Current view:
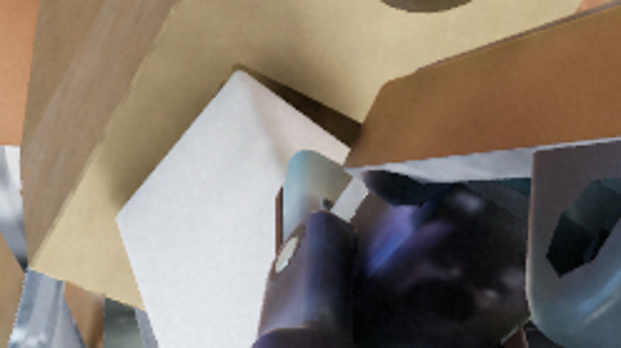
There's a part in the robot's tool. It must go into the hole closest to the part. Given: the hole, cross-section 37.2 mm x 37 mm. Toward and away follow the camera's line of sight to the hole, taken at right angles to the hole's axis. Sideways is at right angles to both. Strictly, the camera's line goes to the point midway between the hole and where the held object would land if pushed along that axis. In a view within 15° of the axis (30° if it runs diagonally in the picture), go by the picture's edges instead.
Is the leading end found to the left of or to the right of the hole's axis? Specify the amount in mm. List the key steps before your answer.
Leading end at (250, 194), hole at (269, 187)
Gap along the axis ≈ 3.3 mm
Pushed straight in, it lands at (246, 186)
Its miss has a component of 20.3 px to the left
Scale that way ≈ 5.44 px/mm
Offset = 20.3 / 5.44 = 3.7 mm
So: left, 3.7 mm
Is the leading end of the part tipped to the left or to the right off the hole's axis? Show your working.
Leading end at (250, 194)
10 mm back along its center line: (261, 222)
If it were straight, that would be at (264, 220)
The difference has a component of 3.5 px to the left
At about 5.83 px/mm, that's 3.5 / 5.83 = 0.6 mm
Its tail end leans asin(0.6 / 10) = 3° that way, so its leading end points to the right
So: right
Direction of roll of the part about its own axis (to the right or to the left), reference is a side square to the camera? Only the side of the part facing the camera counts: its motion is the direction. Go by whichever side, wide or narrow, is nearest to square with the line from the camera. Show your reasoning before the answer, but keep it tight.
Across its leading end, its midline runs from (189, 264) to (314, 121)
Square to the camera, that would run from (158, 230) to (341, 158)
So it's rolled about 31° to the left
So: left
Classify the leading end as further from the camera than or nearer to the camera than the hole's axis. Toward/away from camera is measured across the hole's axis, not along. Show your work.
Leading end at (250, 194), hole at (269, 187)
Gap along the axis ≈ 3.3 mm
Pushed straight in, it lands at (246, 186)
Its miss has a component of 12.6 px nearer to the camera
Scale that way ≈ 4.71 px/mm
Offset = 12.6 / 4.71 = 2.7 mm
So: nearer
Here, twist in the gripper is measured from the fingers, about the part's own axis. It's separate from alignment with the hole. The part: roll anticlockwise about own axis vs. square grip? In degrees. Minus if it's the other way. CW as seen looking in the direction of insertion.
-8
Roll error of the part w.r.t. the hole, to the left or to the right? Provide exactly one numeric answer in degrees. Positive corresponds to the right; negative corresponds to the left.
9
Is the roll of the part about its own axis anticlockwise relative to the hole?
no
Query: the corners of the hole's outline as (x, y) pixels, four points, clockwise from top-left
(234, 60), (401, 142), (301, 300), (134, 234)
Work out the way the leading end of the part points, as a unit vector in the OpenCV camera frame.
[-0.18, -0.42, 0.89]
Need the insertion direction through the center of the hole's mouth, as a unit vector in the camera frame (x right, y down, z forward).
[-0.23, -0.39, 0.89]
